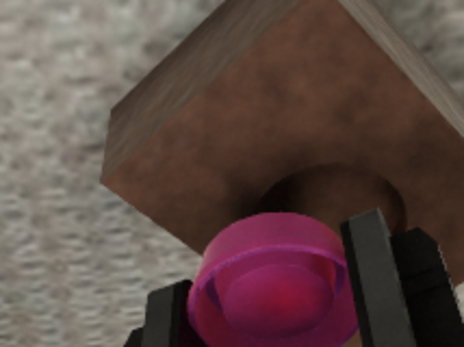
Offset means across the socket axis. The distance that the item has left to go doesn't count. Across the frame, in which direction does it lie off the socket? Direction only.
left

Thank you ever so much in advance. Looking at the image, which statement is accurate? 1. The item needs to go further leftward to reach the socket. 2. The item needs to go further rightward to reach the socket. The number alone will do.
2

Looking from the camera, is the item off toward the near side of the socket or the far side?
Near side

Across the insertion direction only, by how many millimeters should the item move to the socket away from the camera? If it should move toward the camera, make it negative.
+14 mm

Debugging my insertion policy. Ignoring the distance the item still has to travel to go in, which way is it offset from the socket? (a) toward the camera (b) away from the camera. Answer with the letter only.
a

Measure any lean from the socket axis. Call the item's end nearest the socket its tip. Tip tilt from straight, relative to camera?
4° toward the camera.

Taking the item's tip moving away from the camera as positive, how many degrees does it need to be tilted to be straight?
4°

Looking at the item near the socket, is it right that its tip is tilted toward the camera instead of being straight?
Yes
